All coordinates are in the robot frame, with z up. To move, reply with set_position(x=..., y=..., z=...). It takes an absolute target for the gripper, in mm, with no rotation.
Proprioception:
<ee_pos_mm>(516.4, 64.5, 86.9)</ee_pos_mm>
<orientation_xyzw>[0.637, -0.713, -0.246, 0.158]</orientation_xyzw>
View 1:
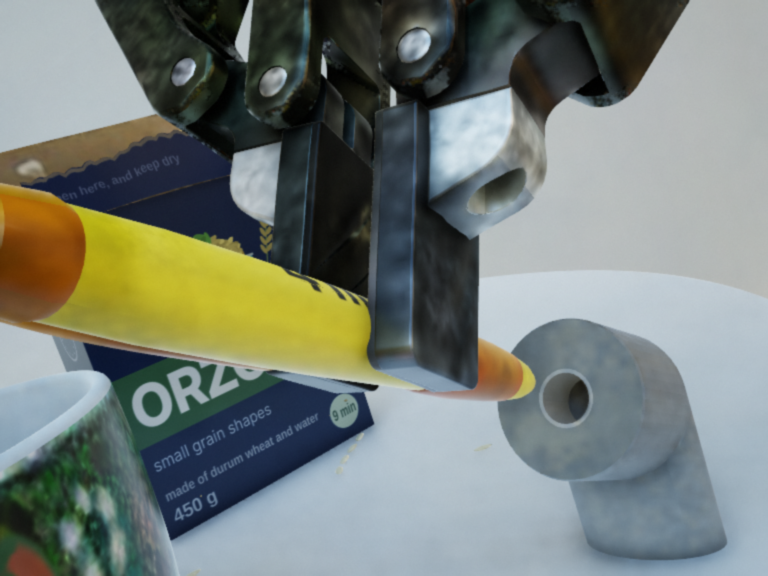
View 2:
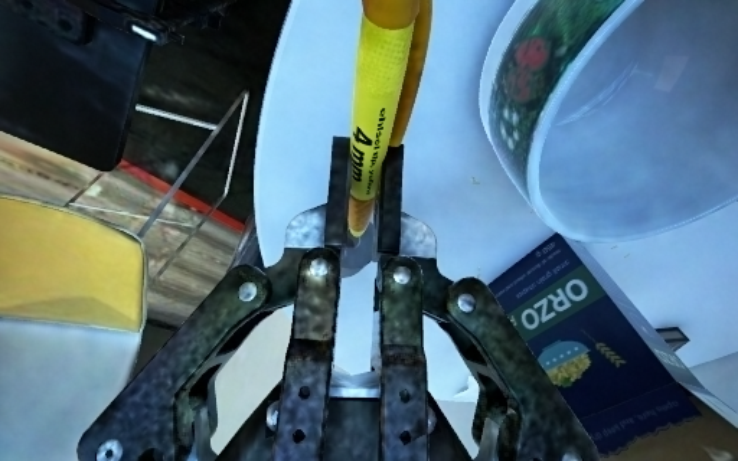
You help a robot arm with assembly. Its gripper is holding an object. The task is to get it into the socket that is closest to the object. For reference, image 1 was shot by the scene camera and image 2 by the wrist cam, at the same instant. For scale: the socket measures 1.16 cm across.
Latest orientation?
[0.637, -0.713, -0.246, 0.158]
